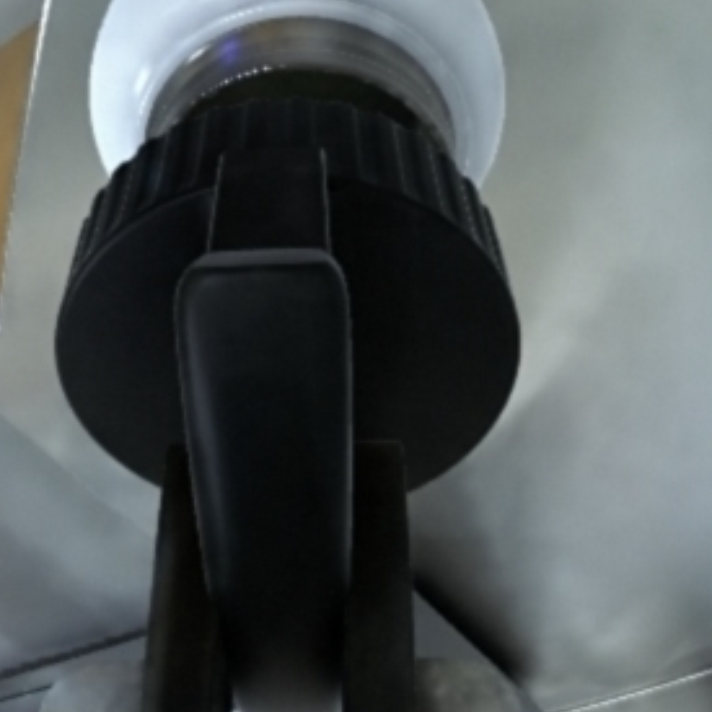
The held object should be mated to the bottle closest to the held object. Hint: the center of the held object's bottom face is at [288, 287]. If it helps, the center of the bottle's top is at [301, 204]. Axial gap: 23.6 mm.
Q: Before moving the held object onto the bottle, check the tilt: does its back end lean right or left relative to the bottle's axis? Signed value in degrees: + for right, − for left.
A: 0
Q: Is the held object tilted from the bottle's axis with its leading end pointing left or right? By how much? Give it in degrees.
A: 0°
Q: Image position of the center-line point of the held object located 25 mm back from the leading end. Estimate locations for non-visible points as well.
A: [288, 398]
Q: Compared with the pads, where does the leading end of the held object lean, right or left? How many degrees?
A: 1° left
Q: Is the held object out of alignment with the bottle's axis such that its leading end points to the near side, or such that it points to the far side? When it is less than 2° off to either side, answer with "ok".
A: ok
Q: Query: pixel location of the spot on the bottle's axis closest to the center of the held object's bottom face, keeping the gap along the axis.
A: [304, 286]
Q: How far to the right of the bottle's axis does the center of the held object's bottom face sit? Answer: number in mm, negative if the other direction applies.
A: -2.7
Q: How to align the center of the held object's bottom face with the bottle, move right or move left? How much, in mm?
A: 2.7 mm right
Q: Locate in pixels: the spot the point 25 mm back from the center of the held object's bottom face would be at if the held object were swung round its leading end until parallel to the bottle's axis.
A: [289, 400]
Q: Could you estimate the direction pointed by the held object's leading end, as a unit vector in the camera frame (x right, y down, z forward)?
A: [0.03, -0.72, 0.69]
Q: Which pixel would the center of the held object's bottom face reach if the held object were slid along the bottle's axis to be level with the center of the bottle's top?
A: [287, 204]
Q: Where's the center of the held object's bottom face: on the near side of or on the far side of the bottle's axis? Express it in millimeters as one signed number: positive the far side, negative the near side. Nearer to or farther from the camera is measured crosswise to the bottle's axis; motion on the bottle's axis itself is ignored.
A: 0.1
